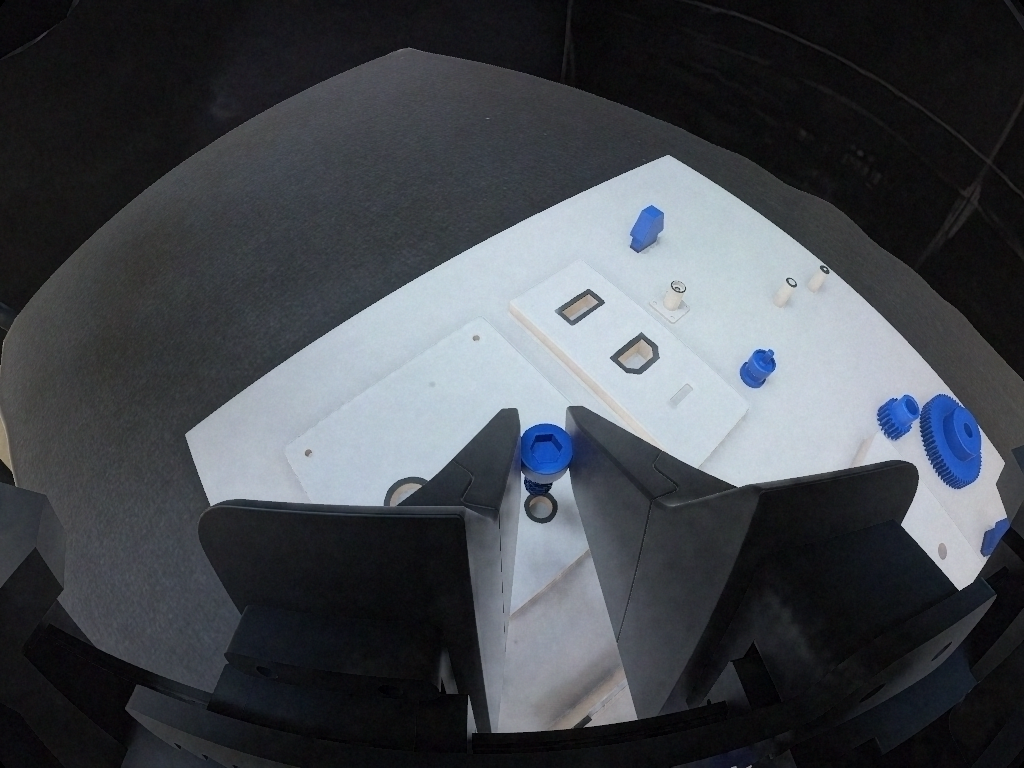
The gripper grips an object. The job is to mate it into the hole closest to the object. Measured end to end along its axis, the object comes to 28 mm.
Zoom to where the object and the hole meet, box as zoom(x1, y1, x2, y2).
zoom(470, 430, 610, 570)
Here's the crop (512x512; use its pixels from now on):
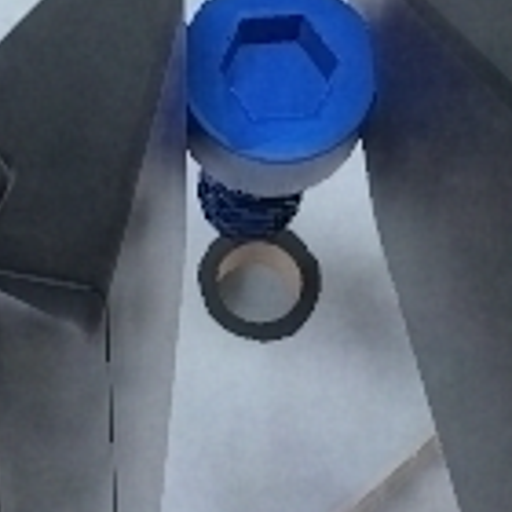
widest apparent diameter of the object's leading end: 105 px
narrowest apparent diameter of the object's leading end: 98 px
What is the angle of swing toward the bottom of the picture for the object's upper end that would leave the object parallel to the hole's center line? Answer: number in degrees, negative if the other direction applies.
-1
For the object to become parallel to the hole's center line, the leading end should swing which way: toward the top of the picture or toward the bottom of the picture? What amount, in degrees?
1° down
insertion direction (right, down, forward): [-0.01, 0.50, 0.87]
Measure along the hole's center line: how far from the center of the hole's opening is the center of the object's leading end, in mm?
Unclear from nearly end-on: roughly 33 to 51 mm. A side view would settle it.
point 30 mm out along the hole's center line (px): [285, 196]
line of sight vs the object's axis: 17°
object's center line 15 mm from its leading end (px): [261, 132]
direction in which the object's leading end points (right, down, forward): [0.00, 0.49, 0.87]
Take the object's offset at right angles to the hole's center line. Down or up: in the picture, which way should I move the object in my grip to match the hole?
up
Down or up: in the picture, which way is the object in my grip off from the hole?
down
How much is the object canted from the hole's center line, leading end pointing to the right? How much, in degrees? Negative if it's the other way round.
1
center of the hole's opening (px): [259, 281]
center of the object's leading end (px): [248, 192]
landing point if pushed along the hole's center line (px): [222, 305]
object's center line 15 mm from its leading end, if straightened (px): [263, 129]
